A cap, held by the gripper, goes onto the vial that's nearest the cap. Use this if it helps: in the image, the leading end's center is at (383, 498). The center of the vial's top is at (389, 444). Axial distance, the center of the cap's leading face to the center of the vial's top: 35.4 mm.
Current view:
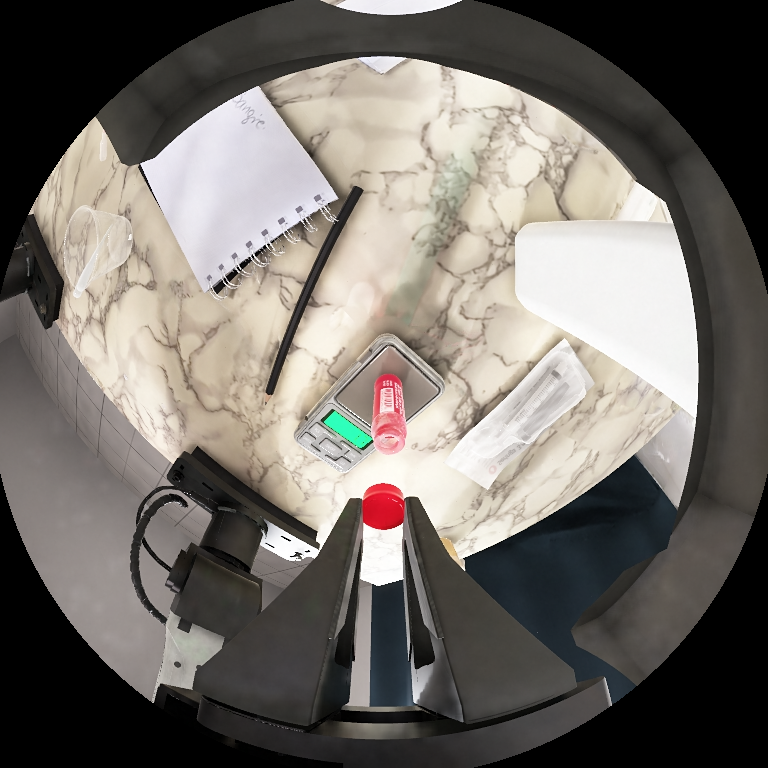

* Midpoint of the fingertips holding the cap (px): (383, 506)
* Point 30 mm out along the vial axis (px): (390, 490)
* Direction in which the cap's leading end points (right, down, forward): [0.00, -0.24, 0.97]
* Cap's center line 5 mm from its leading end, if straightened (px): (383, 508)
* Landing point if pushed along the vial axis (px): (383, 441)
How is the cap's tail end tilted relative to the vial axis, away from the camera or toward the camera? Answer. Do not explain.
Toward
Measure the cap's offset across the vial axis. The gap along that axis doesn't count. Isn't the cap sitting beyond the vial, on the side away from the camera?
No
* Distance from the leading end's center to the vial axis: 3 mm
